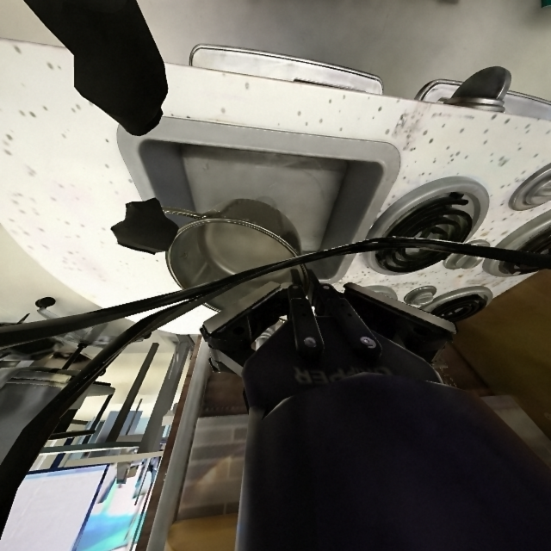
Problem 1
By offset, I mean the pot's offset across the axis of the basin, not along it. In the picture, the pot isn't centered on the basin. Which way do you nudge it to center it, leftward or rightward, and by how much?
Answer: Rightward, 17.3 mm
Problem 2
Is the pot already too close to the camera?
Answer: No
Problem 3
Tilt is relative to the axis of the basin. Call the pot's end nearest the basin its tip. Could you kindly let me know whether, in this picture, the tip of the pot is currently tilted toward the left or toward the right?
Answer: The tip is tilted toward the right.
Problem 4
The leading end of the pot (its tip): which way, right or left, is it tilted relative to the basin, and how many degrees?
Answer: Right, 10°
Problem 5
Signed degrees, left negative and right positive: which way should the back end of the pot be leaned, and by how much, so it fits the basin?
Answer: +10°
